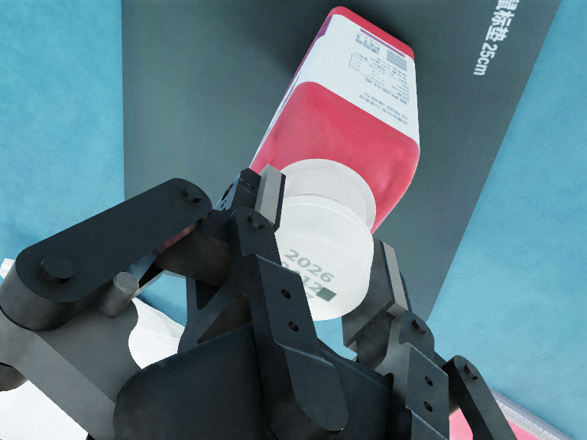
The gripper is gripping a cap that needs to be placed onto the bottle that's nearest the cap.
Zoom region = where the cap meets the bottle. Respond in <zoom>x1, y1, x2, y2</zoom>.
<zoom>200, 150, 400, 350</zoom>
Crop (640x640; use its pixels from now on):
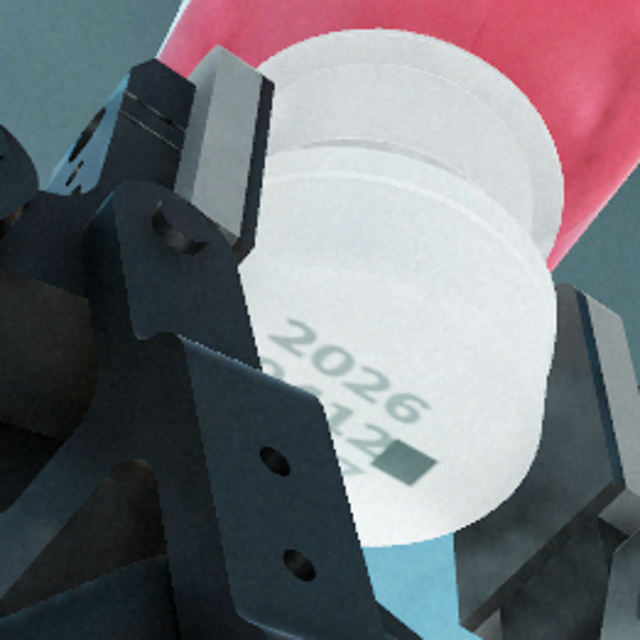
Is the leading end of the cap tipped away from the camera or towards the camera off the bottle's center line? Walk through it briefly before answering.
If it were straight, the cap would be seen about 37° from end-on
It's seen about 44° from end-on
Its tail end leans 44 - 37 = 7° away from the camera, so its leading end points towards the camera
So: Towards
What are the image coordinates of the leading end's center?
(359, 299)
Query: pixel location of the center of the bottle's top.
(361, 278)
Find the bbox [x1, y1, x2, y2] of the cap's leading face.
[168, 144, 557, 435]
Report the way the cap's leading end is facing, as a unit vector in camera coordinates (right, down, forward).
[0.18, -0.64, 0.75]
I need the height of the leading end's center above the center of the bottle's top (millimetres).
3.5
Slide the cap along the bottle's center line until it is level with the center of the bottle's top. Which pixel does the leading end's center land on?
(363, 280)
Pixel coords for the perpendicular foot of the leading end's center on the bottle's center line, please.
(357, 298)
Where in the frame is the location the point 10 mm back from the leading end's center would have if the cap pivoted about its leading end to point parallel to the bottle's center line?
(346, 358)
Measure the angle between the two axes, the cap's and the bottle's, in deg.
7
